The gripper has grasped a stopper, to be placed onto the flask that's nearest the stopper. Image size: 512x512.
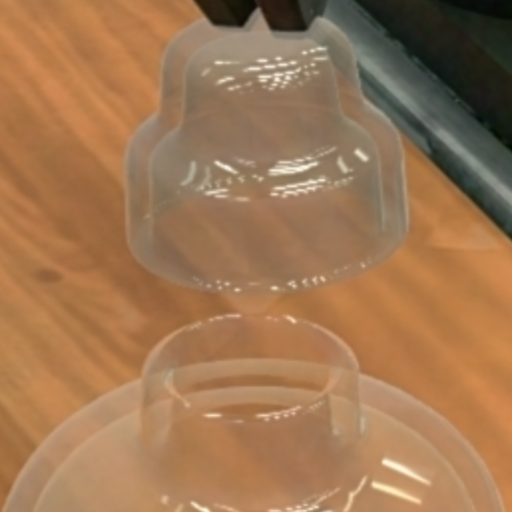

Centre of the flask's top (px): [250, 363]
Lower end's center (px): [268, 235]
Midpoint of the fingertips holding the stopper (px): [248, 37]
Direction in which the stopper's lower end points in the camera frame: [0.02, 0.90, 0.44]
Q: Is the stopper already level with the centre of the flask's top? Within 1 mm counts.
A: No
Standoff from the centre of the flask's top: 21 mm
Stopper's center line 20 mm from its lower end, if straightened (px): [266, 109]
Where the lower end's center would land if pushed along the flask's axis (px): [270, 361]
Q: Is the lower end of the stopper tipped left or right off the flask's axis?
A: Right
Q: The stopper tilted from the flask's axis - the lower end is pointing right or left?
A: Right
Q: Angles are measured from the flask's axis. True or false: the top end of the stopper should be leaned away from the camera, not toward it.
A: False
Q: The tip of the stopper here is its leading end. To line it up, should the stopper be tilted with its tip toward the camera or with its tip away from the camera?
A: Tilt it 6° with its tip away from the camera.
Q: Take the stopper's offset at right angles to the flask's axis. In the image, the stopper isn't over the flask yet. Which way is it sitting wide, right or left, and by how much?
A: Right, 3 mm
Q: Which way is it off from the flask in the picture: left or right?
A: Right
